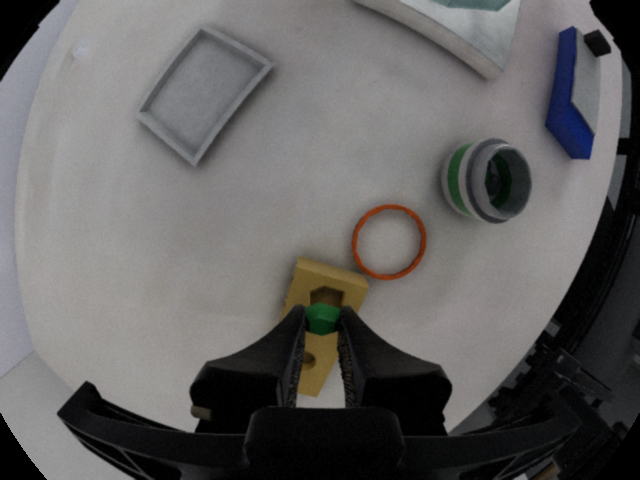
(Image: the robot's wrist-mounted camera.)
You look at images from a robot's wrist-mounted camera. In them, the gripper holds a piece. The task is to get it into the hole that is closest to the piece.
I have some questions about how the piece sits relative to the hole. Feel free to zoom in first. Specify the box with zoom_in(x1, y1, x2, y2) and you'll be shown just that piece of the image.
zoom_in(270, 240, 380, 350)
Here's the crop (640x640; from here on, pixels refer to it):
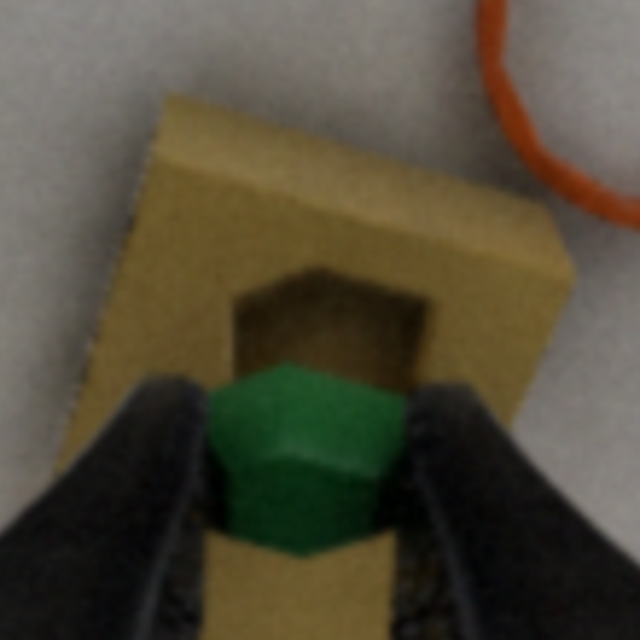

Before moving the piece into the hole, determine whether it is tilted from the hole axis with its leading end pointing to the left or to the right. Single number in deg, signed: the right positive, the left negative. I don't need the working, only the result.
0.6

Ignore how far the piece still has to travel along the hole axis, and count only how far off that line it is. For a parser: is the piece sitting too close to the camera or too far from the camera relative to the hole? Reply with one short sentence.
It is too close to the camera.

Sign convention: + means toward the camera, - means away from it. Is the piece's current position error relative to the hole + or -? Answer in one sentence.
The error is +.

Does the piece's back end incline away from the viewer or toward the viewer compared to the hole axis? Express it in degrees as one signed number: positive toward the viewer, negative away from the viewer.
1.0

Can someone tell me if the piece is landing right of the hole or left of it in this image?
It's landing left of it.

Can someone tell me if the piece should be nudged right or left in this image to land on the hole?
It should be nudged right.
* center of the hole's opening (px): (326, 356)
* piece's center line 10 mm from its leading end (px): (299, 489)
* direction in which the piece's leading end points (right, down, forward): [0.01, -0.22, 0.97]
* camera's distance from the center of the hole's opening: 15.7 cm
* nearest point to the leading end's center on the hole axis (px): (331, 483)
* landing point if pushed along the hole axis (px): (299, 308)
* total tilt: 1.1°
